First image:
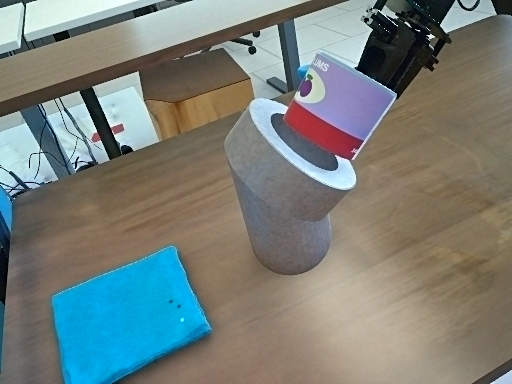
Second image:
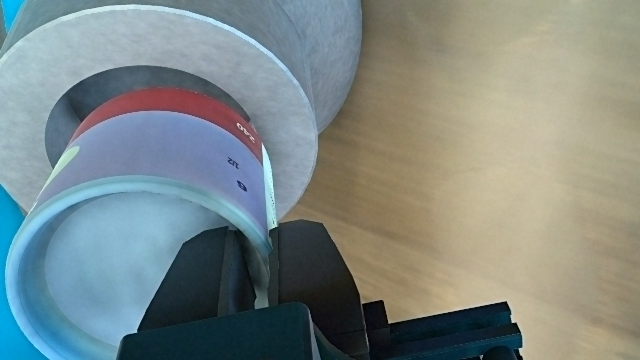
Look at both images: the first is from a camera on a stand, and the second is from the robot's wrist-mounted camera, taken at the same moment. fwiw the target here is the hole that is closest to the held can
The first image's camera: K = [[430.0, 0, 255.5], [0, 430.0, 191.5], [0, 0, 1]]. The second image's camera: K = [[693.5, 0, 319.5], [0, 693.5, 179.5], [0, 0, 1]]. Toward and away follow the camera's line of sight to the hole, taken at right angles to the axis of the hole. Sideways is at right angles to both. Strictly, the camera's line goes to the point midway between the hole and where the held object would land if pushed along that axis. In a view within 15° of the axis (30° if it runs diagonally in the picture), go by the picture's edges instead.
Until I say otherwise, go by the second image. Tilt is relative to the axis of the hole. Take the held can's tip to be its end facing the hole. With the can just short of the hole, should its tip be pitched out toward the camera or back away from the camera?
Out toward the camera

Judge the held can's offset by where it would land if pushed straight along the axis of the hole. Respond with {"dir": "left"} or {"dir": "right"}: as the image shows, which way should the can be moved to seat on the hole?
{"dir": "left"}

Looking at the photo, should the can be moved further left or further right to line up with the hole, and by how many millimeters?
Further left, 5.8 mm

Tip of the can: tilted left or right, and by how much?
Right by 3°

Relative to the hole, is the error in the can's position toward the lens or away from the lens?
Away from the lens

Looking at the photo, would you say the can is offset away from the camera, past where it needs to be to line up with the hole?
Yes

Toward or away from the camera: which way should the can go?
Toward the camera
